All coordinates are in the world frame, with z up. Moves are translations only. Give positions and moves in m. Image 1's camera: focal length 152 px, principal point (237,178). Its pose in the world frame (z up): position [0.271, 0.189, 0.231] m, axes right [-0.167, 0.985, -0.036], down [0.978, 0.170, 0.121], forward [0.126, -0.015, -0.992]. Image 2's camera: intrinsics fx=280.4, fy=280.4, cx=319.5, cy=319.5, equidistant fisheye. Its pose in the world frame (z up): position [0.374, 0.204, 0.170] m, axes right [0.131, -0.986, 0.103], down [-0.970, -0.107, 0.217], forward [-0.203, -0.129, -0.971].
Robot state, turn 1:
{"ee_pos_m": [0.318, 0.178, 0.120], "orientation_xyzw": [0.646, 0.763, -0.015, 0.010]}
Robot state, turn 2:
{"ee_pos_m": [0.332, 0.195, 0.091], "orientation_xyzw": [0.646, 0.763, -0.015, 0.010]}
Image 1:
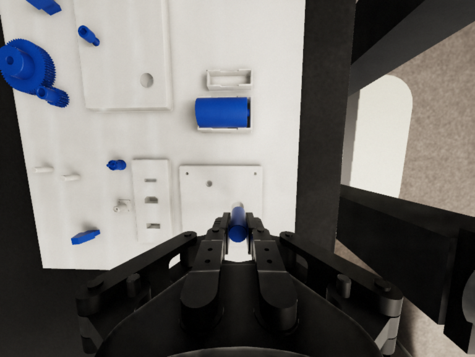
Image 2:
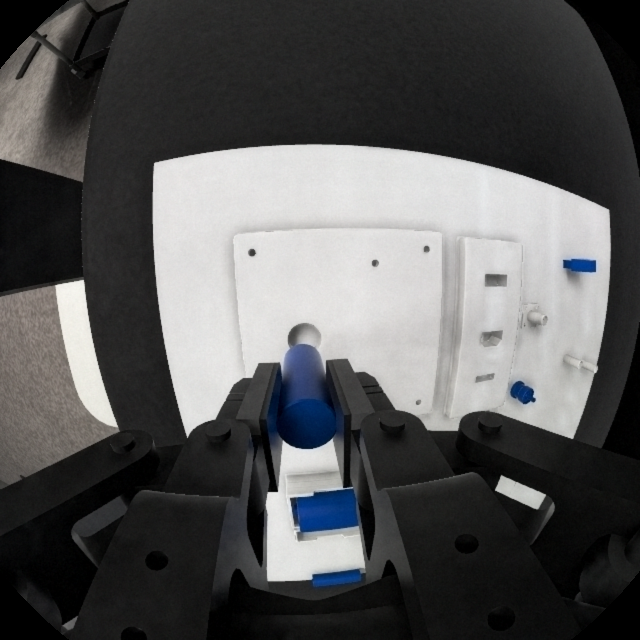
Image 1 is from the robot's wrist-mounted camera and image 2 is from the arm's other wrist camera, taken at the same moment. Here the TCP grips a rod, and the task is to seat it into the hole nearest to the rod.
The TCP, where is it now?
[0.332, 0.195, 0.091]
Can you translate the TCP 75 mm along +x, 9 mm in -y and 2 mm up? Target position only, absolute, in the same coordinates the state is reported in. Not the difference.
[0.407, 0.186, 0.093]
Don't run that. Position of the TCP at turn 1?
[0.318, 0.178, 0.120]
